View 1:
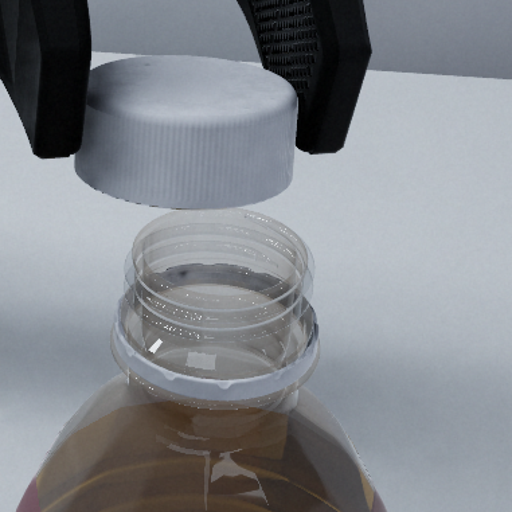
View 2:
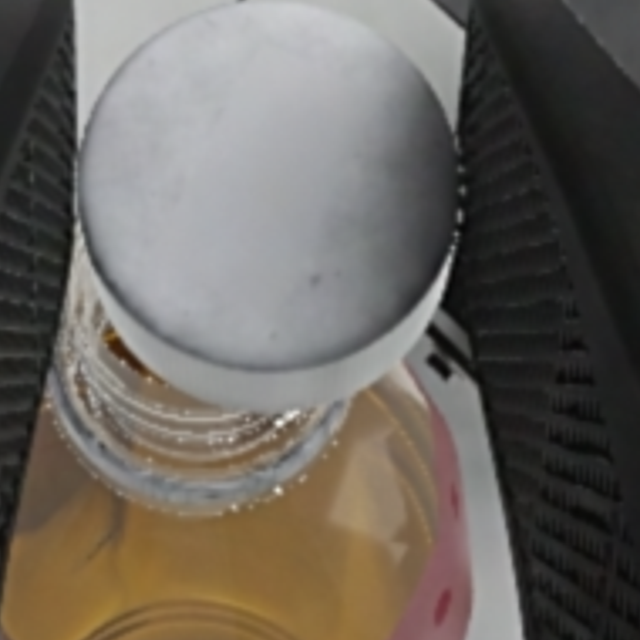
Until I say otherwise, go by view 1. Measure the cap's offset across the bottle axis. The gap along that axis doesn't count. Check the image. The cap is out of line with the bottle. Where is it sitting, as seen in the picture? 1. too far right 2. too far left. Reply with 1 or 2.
2

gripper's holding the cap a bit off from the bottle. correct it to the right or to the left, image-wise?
to the right

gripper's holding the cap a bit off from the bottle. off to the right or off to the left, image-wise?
to the left

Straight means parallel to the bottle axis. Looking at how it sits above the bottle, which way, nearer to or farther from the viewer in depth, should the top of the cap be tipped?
Toward the viewer

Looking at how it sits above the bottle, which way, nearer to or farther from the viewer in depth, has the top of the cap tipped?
Away from the viewer

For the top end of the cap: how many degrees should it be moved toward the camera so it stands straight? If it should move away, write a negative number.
+9.6°
